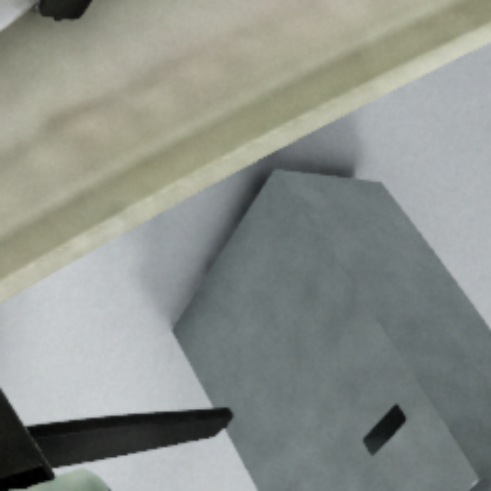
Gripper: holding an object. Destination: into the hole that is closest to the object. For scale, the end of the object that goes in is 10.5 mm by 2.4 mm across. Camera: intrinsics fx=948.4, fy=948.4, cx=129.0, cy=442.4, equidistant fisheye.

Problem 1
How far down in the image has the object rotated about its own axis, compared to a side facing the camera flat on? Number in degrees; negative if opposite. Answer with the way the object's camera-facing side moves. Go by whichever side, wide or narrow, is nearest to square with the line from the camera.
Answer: -25

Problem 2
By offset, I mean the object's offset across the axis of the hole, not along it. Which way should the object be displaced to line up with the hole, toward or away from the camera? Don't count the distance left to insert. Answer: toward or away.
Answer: toward

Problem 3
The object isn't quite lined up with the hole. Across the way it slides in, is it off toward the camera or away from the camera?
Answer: away

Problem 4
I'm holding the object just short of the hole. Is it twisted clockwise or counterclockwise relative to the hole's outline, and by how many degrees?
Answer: Clockwise, 6 degrees.

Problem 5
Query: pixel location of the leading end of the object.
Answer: (226, 421)

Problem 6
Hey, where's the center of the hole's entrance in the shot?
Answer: (384, 430)

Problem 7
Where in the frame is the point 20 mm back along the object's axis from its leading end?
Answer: (133, 436)

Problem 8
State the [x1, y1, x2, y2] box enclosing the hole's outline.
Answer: [361, 402, 407, 457]

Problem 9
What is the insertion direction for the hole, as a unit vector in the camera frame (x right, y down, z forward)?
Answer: [0.84, -0.10, 0.54]

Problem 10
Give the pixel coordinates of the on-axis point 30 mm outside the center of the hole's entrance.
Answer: (272, 445)

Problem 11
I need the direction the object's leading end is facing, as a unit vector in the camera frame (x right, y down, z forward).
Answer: [0.83, -0.14, 0.54]

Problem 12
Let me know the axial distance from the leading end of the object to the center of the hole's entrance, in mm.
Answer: 35

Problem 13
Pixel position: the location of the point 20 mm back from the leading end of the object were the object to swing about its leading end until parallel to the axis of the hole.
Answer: (132, 431)

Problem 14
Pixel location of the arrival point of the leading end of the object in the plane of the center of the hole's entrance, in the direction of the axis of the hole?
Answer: (360, 406)
